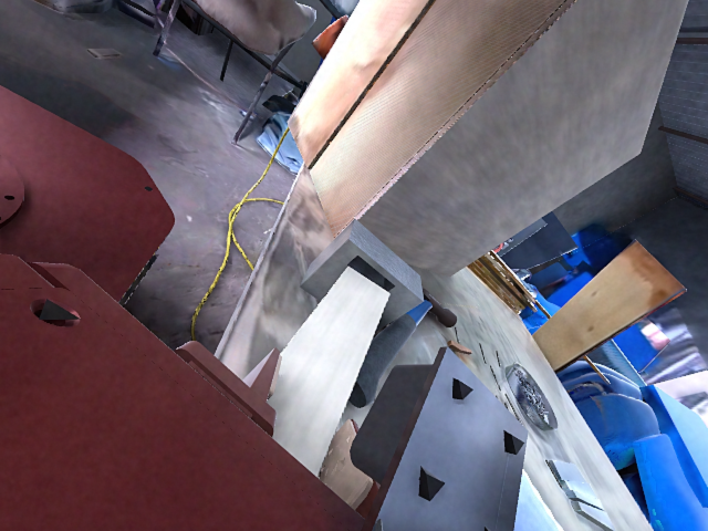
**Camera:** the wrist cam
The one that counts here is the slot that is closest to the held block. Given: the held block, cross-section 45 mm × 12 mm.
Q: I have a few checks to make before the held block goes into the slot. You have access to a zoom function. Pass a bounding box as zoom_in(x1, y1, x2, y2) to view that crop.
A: zoom_in(180, 201, 510, 531)
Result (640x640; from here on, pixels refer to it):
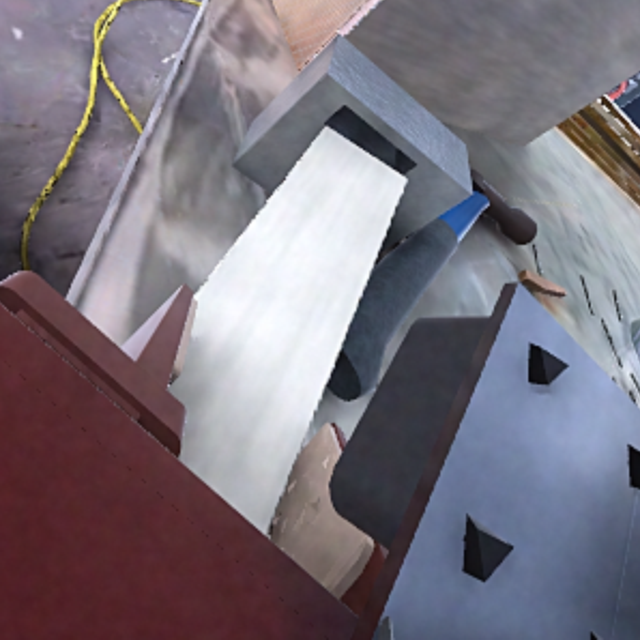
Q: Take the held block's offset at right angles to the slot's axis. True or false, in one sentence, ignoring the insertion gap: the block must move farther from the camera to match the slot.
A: False, it must not move farther from the camera.
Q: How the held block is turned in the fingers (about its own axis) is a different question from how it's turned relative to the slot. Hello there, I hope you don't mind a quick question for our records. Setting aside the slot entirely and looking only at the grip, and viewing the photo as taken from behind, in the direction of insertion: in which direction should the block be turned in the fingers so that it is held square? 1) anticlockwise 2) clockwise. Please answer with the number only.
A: 2
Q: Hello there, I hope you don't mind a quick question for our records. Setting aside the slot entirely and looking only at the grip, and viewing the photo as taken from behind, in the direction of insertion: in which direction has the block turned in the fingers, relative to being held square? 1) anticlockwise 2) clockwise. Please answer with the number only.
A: 1
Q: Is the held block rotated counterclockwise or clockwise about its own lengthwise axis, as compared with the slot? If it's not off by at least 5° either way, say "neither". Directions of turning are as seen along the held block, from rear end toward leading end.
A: counterclockwise
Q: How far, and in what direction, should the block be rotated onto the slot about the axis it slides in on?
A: 15 degrees clockwise
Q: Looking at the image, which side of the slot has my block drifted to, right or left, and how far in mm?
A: Left, 3.7 mm
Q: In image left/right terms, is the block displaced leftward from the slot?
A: Yes
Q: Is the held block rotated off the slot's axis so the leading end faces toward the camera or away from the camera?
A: away
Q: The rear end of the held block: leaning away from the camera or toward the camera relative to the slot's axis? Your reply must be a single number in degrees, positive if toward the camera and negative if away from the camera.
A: 4
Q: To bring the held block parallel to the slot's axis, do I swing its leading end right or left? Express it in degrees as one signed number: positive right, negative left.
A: -13
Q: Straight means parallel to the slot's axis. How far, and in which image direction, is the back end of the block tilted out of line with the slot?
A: 13° to the left
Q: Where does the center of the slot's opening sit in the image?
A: (371, 144)
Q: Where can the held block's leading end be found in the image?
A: (361, 160)
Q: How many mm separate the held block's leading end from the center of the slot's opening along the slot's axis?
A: 9.5 mm
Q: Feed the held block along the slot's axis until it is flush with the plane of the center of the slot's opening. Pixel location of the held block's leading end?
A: (363, 147)
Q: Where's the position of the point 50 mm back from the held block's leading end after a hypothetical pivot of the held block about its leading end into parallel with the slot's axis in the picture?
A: (349, 241)
